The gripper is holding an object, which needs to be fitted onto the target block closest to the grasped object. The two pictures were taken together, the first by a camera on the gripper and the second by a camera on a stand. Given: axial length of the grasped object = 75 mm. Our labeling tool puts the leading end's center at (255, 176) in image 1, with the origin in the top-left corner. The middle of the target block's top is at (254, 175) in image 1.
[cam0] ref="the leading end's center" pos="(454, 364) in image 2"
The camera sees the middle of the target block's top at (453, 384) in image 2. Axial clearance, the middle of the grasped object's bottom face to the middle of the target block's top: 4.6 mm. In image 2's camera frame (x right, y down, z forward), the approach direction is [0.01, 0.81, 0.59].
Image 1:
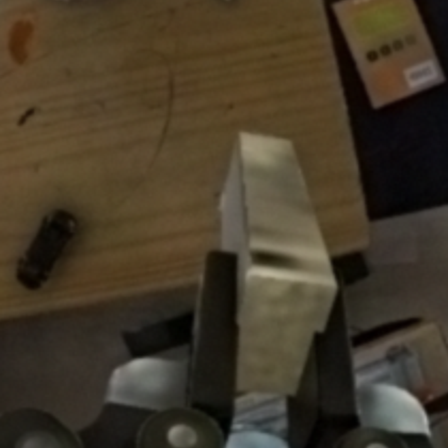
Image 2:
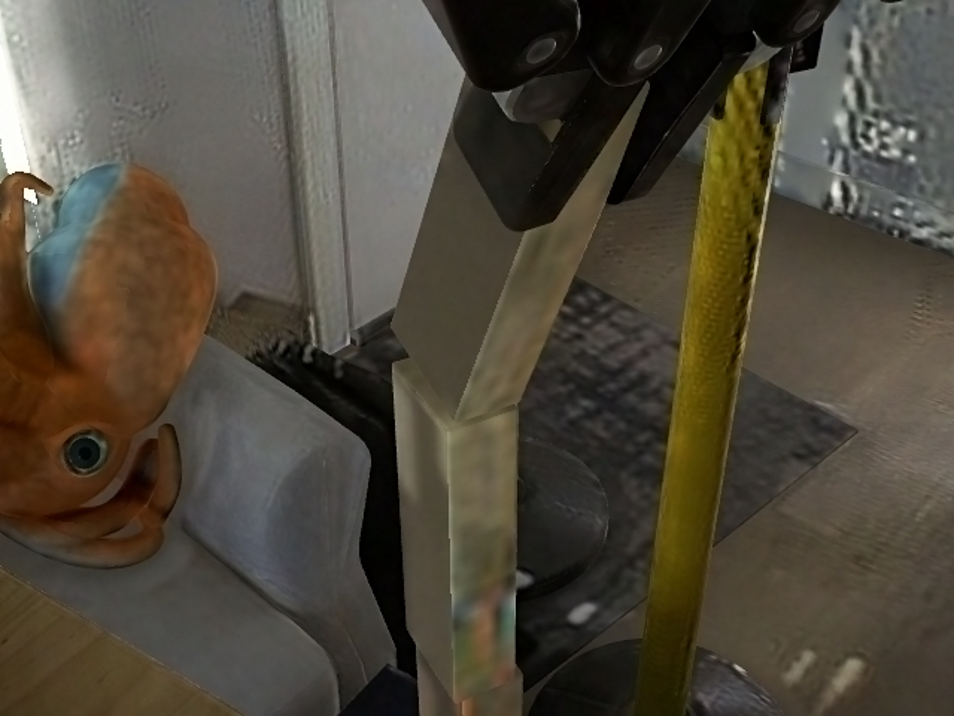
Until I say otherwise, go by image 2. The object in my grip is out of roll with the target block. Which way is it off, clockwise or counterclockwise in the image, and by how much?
Counterclockwise, by 5°.
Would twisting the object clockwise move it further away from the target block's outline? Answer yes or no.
No
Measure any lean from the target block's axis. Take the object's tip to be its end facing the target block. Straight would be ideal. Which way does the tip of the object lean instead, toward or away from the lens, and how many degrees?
Away from the lens, 13°
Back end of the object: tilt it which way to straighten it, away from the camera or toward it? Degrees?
Away from the camera, 13°
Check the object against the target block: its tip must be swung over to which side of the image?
Right
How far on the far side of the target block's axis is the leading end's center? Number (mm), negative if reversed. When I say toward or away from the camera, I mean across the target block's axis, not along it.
+0.1
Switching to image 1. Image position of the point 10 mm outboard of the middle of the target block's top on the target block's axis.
(254, 177)
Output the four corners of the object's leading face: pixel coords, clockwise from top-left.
(237, 130), (290, 139), (272, 220), (221, 212)
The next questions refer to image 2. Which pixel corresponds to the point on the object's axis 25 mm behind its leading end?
(488, 273)
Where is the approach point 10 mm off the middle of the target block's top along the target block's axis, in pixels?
(452, 341)
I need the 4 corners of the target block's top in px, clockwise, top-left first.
(389, 361), (458, 340), (520, 408), (447, 433)
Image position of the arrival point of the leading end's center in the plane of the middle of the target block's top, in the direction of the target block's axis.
(454, 384)
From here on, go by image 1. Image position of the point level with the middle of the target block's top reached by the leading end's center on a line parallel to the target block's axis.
(255, 175)
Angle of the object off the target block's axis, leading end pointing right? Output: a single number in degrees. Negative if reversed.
-2
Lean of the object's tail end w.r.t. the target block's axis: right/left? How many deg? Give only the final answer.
2° right
